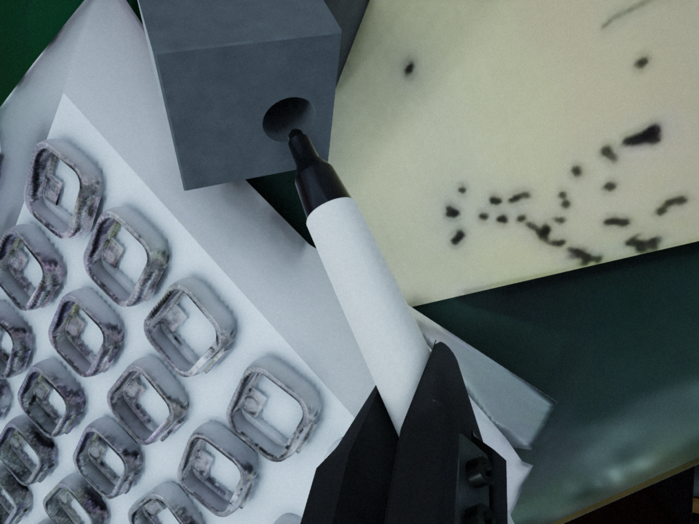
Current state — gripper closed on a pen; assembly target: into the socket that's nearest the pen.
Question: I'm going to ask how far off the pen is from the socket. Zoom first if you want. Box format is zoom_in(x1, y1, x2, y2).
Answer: zoom_in(150, 0, 470, 320)
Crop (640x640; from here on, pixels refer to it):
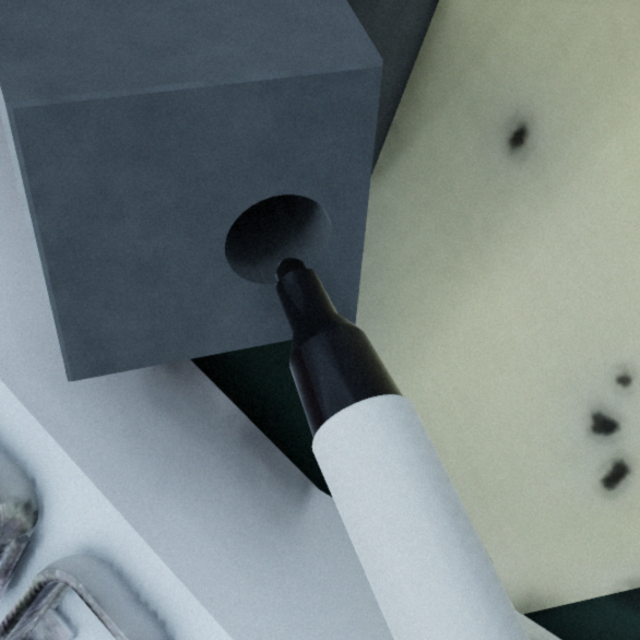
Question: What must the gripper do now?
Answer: Tilt the pen's rear end 11° toward the viewer, pivoting on its leading end. Shift the pen 3.6 mm away from the viewer. Then guide it straight in.
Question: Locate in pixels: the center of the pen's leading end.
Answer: (286, 260)
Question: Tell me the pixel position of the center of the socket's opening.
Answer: (279, 241)
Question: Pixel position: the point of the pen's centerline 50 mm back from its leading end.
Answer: (407, 523)
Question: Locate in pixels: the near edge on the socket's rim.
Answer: (260, 200)
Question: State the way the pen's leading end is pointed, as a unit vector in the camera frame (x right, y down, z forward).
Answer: [-0.39, -0.86, 0.33]
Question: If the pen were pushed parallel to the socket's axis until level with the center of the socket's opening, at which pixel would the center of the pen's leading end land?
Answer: (270, 226)
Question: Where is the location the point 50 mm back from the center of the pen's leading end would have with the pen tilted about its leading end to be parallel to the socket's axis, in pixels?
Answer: (393, 499)
